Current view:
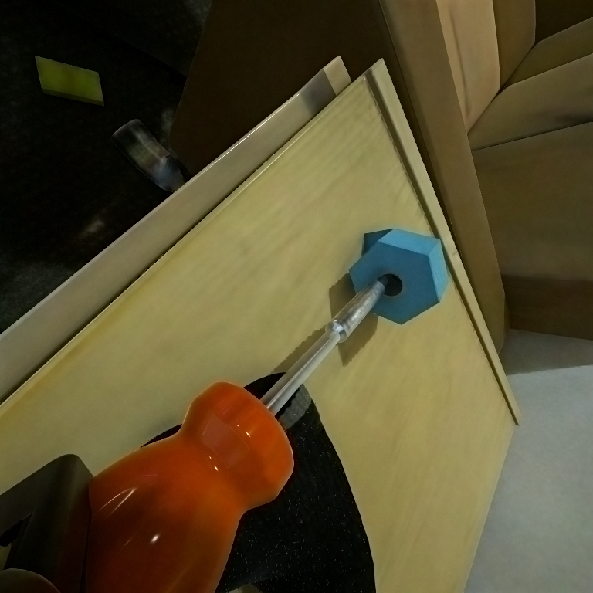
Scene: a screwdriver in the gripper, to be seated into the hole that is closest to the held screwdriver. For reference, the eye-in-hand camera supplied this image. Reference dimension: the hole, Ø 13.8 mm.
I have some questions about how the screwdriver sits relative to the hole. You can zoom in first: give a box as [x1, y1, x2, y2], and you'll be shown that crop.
[330, 220, 430, 320]
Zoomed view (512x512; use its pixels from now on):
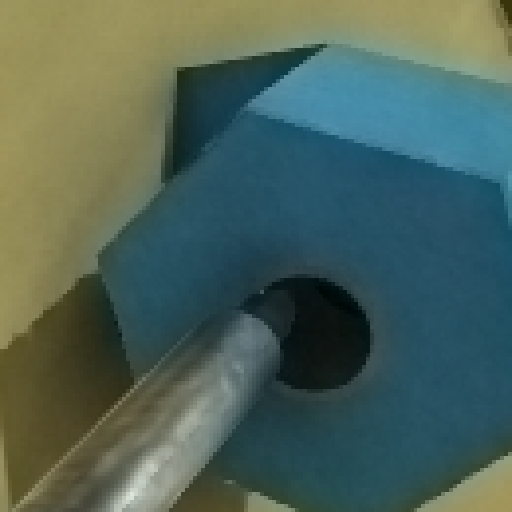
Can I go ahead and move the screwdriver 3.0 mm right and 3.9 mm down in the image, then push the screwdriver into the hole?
Yes. It's already straight, so go ahead.
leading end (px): (285, 296)
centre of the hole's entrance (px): (306, 334)
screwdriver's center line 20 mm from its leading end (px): (218, 370)
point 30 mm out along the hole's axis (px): (203, 457)
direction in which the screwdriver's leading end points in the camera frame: [0.58, -0.42, 0.70]
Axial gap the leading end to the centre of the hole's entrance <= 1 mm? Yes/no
yes
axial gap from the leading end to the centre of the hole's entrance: 0.4 mm
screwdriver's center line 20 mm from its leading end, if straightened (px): (217, 370)
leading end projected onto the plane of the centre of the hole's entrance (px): (286, 295)
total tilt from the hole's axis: 0°
